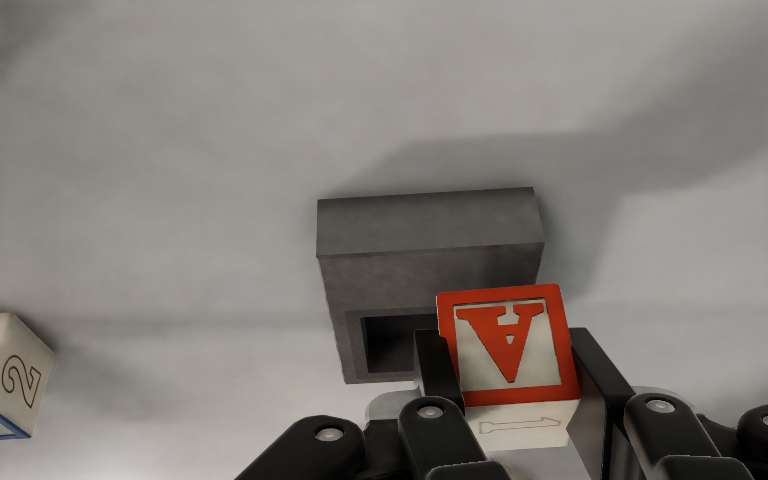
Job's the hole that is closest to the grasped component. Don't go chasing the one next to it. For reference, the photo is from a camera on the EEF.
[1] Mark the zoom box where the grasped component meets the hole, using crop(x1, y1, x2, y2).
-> crop(298, 10, 768, 480)
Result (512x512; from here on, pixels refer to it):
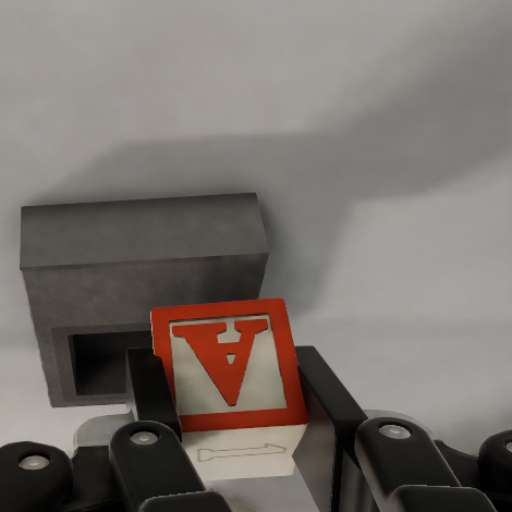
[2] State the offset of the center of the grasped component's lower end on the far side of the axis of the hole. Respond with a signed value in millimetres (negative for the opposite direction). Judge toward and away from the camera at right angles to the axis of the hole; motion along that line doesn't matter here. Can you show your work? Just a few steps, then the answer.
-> Leading end at [216, 334], hole at [136, 364]
Gap along the axis ≈ 7.9 mm
Pushed straight in, it lands at [211, 306]
Its miss has a component of 49.2 px closer to the camera
Scale that way ≈ 1.91 px/mm
Offset = 49.2 / 1.91 = 25.8 mm
So: -25.8
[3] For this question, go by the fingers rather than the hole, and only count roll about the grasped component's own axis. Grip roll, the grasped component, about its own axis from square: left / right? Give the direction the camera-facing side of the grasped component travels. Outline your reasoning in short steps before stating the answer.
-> Across its leading end, its midline runs from [153, 339] to [279, 329]
Square in the fingers, that would run from [153, 336] to [278, 333]
So it's rolled about 7° left
So: left
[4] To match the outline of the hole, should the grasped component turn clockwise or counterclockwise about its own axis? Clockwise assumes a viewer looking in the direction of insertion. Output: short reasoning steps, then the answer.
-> Across its leading end, its midline runs from [153, 339] to [279, 329]
Matched to the hole, that would run from [153, 337] to [278, 331]
So it's rolled about 4° counterclockwise
So: clockwise
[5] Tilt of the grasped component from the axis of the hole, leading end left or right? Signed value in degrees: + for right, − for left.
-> +1
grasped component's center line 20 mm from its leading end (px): [227, 412]
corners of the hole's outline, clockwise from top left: [67, 335], [205, 327], [196, 389], [76, 396]
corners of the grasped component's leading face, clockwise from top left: [149, 306], [284, 295], [274, 359], [157, 368]
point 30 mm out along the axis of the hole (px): [145, 470]
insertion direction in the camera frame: [-0.04, -0.80, 0.60]
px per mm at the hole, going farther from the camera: 1.7
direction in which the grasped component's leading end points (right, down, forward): [-0.03, -0.81, 0.59]
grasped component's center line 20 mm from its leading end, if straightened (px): [228, 412]
